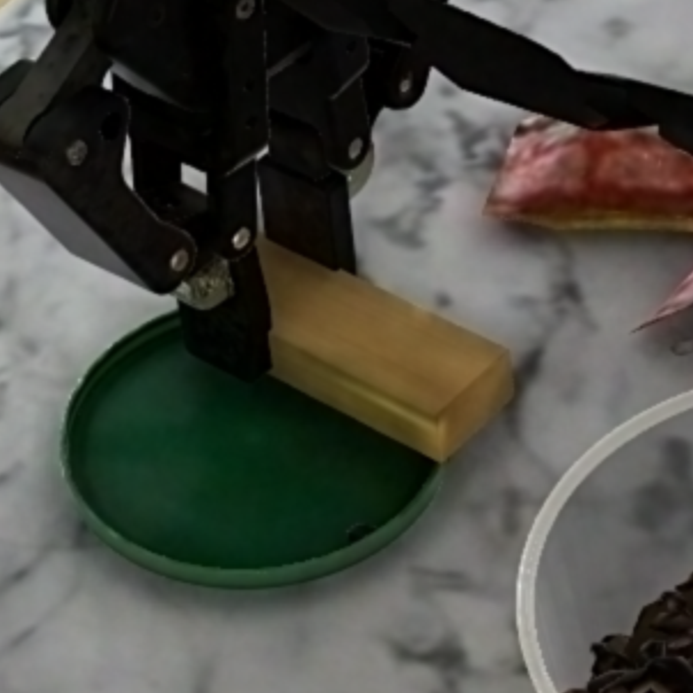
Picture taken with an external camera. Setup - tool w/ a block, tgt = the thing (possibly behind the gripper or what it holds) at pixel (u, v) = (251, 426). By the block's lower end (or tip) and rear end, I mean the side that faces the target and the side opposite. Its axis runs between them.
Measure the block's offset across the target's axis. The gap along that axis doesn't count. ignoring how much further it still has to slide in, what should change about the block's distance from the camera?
make it closer
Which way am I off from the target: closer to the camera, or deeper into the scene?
Deeper into the scene.
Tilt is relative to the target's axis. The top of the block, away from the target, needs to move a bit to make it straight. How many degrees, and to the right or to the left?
2° to the right
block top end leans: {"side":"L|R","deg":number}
{"side":"L","deg":2}
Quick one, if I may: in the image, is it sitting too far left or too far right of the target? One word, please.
right
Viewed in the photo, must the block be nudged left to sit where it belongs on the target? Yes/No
Yes
